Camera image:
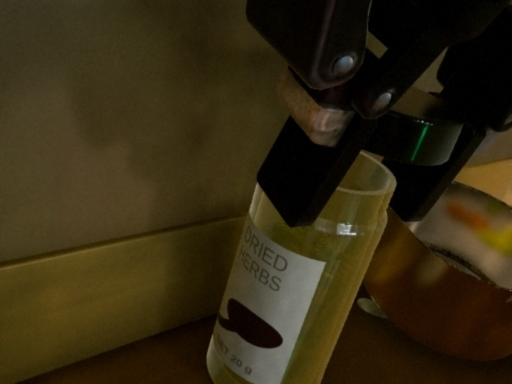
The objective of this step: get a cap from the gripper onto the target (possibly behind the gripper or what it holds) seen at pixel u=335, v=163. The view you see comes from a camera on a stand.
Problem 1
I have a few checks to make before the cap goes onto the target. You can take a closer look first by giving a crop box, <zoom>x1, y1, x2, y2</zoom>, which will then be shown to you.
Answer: <zoom>222, 10, 512, 300</zoom>
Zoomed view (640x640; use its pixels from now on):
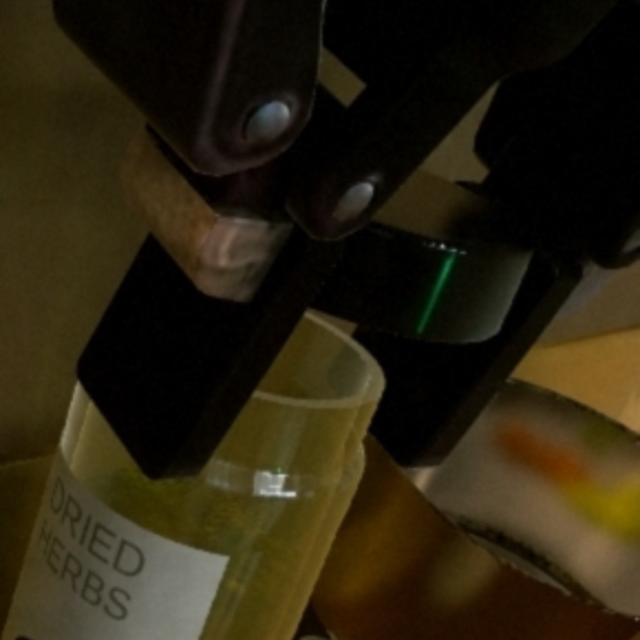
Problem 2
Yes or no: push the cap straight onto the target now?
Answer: No. Move the cap 8 mm left. Then guide it straight on.
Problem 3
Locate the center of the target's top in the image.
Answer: (249, 337)
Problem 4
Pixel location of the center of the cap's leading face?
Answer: (337, 266)
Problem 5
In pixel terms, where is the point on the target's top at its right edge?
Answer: (385, 385)
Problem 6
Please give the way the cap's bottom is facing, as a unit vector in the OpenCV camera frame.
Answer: [-0.28, 0.87, 0.41]
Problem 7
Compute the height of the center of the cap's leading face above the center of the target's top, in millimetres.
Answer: 13 mm
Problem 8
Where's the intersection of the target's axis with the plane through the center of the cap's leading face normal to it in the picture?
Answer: (281, 247)
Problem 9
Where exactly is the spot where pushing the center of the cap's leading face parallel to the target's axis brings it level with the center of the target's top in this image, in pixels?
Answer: (303, 356)
